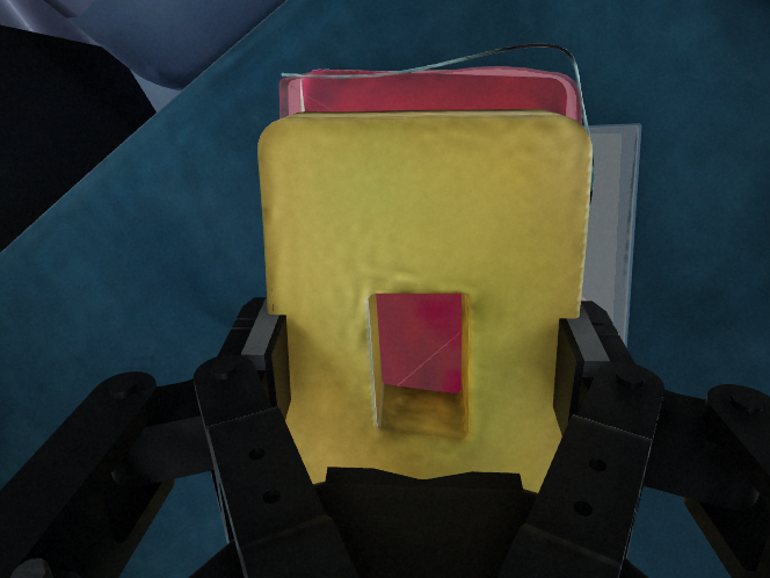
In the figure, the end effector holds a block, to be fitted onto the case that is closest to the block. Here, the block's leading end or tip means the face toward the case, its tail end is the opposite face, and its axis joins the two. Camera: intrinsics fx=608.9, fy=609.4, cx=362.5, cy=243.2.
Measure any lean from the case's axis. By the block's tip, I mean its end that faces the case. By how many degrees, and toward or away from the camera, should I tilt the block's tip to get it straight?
3 degrees, away from the camera.
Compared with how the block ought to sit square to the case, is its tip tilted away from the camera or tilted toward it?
Toward it
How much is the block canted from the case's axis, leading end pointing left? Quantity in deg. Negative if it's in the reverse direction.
7
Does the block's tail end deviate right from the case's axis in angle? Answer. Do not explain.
yes
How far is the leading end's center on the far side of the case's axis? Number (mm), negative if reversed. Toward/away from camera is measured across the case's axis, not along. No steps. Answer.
5.2
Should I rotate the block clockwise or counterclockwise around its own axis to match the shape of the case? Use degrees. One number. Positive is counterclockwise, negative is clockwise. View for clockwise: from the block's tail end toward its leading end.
0
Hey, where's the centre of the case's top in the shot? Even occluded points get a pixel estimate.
[422, 293]
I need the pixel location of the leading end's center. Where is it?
[418, 322]
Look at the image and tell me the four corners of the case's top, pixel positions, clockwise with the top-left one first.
[275, 70], [587, 61], [562, 506], [290, 480]
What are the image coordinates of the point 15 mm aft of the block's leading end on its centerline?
[419, 346]
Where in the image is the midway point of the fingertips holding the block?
[419, 313]
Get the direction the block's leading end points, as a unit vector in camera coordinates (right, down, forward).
[0.08, -0.27, 0.96]
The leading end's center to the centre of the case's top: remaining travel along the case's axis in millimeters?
10.6 mm
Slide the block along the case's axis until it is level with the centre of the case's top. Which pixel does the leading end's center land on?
[422, 311]
